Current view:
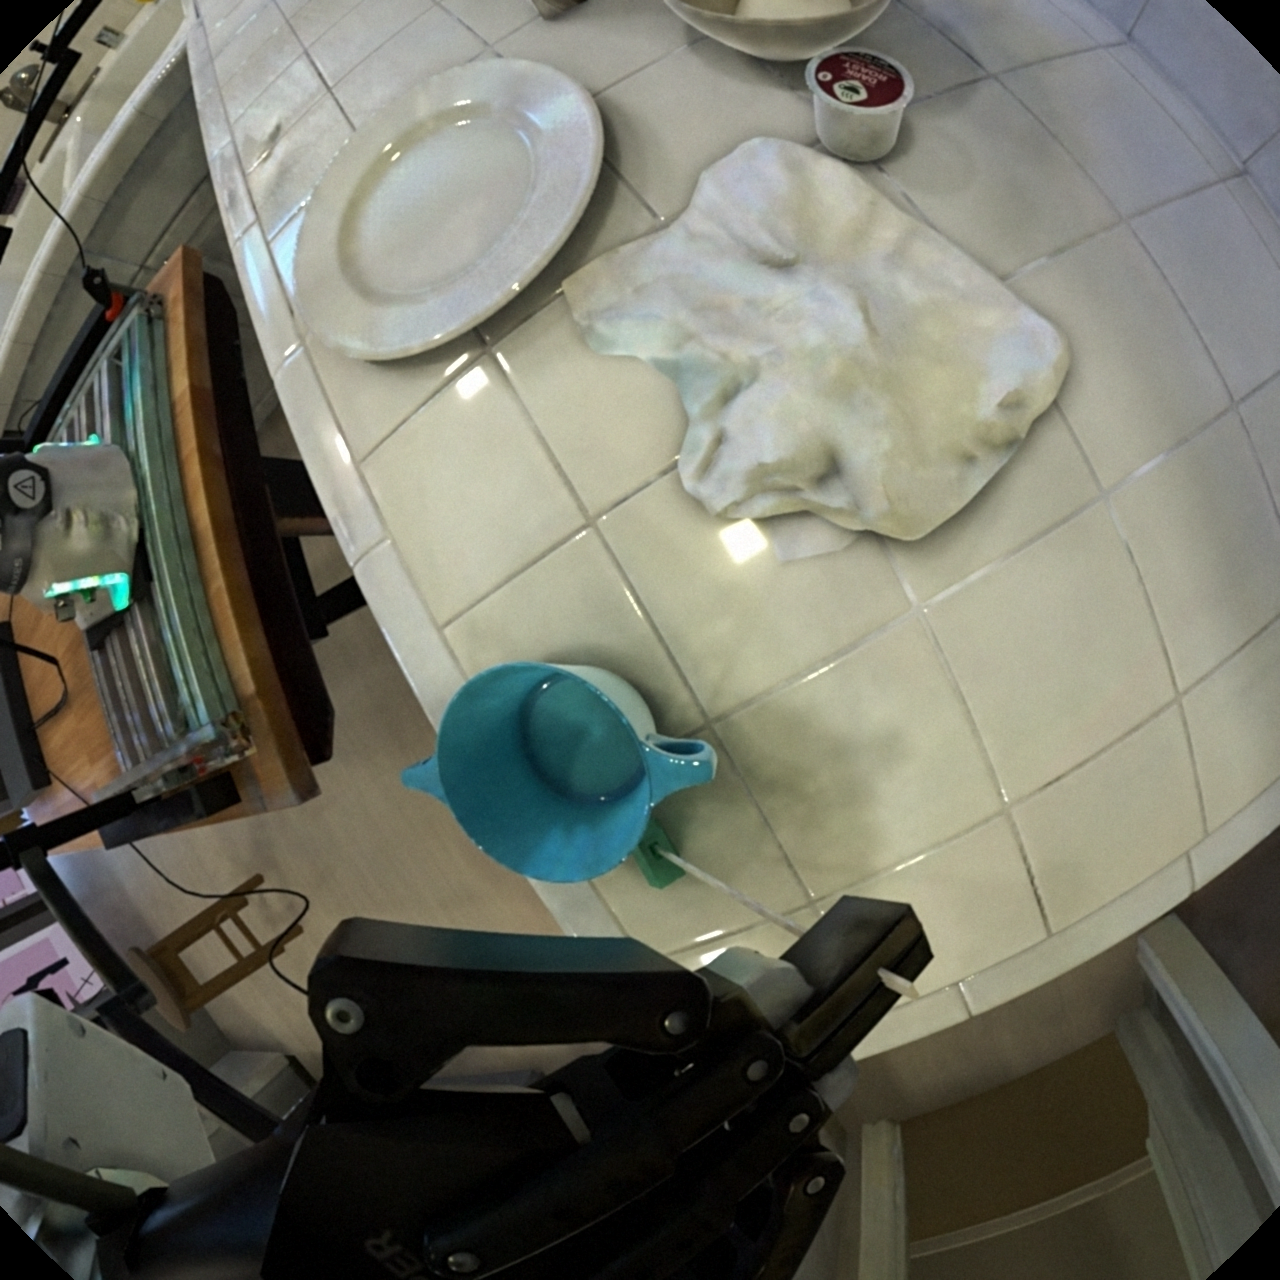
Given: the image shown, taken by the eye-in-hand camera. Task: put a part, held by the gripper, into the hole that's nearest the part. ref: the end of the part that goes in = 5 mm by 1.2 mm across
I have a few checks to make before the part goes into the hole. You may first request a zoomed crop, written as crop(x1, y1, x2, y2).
crop(600, 790, 700, 890)
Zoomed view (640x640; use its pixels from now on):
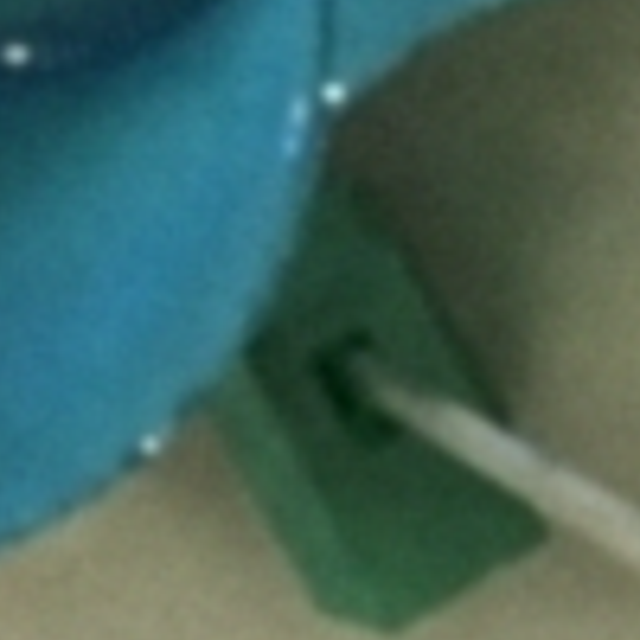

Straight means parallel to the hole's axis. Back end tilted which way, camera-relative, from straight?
Toward the camera.

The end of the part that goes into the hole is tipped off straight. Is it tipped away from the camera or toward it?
away

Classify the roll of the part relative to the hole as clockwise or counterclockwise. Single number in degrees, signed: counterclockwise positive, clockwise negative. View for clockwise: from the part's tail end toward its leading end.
7

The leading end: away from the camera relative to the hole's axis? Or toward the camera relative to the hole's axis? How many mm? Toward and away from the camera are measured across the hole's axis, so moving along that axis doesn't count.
1.5 mm toward

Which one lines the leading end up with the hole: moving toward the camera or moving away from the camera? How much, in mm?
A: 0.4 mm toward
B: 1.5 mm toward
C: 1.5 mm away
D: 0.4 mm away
C

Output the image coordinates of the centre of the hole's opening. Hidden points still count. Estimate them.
[362, 391]

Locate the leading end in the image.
[371, 379]

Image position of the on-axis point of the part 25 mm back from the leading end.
[471, 441]

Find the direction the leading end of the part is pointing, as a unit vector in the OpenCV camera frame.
[-0.23, 0.18, 0.96]

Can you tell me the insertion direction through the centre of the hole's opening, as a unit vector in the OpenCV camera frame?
[-0.32, 0.28, 0.91]

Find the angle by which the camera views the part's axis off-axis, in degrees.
18

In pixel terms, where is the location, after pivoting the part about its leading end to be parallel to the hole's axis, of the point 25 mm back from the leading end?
[507, 399]

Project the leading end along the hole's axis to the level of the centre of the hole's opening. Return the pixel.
[345, 375]

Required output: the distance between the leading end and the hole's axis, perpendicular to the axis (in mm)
1.8
